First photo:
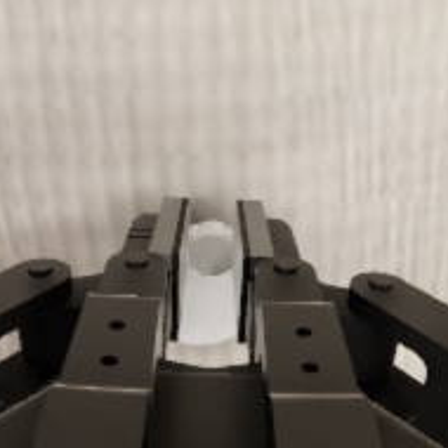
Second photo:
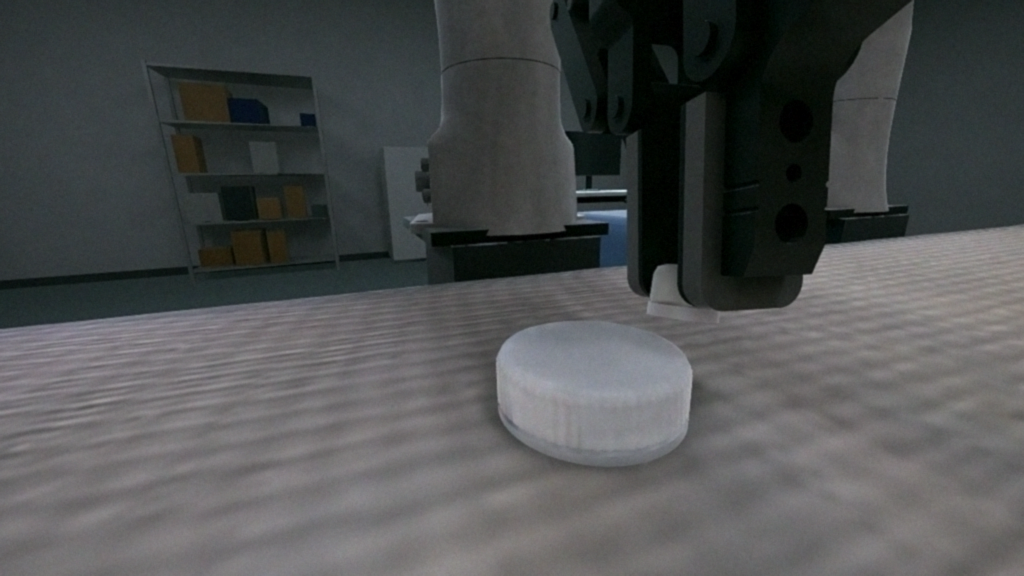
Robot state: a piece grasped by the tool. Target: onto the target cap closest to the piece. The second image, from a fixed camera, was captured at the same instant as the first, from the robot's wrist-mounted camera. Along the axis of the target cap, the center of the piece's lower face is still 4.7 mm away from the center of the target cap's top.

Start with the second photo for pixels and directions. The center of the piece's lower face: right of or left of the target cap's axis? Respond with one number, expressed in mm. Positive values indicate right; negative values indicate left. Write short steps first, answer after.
Leading end at (681, 317), target cap at (590, 348)
Gap along the axis ≈ 4.7 mm
Pushed straight on, it lands at (679, 338)
Its miss has a component of 88.0 px right
Scale that way ≈ 5.04 px/mm
Offset = 88.0 / 5.04 = 17.5 mm
Answer: +17.5
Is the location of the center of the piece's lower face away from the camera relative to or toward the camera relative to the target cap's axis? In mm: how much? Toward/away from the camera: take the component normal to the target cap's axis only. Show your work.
The second photo: leading end at (681, 317), target cap at (590, 348)
The first photo: leading end at (211, 244), target cap at (206, 297)
Let g be the gap along the axis, d the offset away from the second photo's camera, and s the offset to the right in the second photo
s ≈ 17.4 mm
In the second photo it looks 7.7 mm out along the axis: 0.92 g + 0.39 d - 0.05 s = 7.7
In the first photo it looks -13.8 mm out along the axis: 0.55 g - 0.61 d - 0.57 s = -13.8
Solving: g = 4.8 mm, d = 10.7 mm
Answer: away, 10.7 mm
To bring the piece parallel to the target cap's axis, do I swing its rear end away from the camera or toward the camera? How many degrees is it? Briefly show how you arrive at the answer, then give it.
Leading end at (681, 317)
10 mm back along its center line: (687, 270)
If it were straight, that would be at (685, 271)
The difference has a component of 2.6 px away from the camera
At about 1.08 px/mm, that's 2.6 / 1.08 = 2.4 mm
Its rear end leans asin(2.4 / 10) = 14° that way, so its leading end points toward the camera
Answer: toward, 14 degrees
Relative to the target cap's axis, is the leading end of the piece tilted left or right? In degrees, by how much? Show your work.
Leading end at (681, 317)
10 mm back along its center line: (687, 270)
If it were straight, that would be at (685, 271)
The difference has a component of 2.5 px right
At about 5.24 px/mm, that's 2.5 / 5.24 = 0.5 mm
Its rear end leans asin(0.5 / 10) = 3° that way, so its leading end points left
Answer: left, 3 degrees
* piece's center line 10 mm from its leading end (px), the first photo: (210, 256)
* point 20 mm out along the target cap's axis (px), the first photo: (217, 335)
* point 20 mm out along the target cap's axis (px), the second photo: (594, 250)
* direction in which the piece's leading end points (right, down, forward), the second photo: [-0.11, 0.99, 0.04]
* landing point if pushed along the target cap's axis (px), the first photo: (208, 237)
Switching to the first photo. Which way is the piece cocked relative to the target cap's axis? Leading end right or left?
right
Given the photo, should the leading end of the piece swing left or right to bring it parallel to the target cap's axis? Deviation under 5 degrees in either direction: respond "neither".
left
